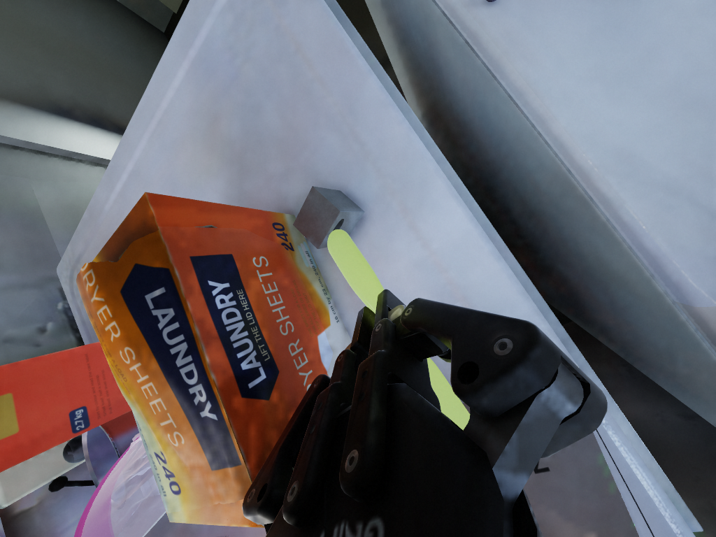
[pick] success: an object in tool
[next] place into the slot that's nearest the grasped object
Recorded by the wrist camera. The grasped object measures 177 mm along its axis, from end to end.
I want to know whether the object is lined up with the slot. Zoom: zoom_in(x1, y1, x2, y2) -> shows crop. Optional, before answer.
zoom_in(290, 190, 440, 340)
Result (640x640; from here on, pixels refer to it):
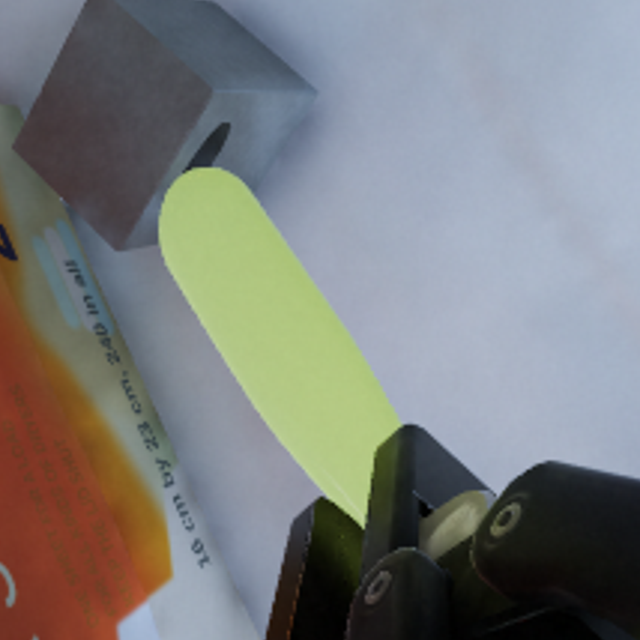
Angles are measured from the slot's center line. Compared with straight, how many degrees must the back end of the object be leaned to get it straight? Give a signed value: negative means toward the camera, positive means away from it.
+5°
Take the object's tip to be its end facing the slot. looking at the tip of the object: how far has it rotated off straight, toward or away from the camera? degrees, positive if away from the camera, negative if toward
+5°
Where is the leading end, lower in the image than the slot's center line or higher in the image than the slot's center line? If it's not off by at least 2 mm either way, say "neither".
lower
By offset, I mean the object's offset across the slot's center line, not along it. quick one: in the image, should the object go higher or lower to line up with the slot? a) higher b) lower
a
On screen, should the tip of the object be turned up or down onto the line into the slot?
down
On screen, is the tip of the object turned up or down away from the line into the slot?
up
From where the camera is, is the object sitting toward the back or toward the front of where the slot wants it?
front
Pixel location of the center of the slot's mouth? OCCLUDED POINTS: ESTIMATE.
(195, 172)
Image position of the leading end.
(177, 181)
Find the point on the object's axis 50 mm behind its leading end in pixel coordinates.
(326, 410)
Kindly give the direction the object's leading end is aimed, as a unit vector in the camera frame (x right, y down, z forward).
[-0.52, -0.80, 0.31]
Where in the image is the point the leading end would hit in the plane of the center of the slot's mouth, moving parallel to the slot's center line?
(170, 175)
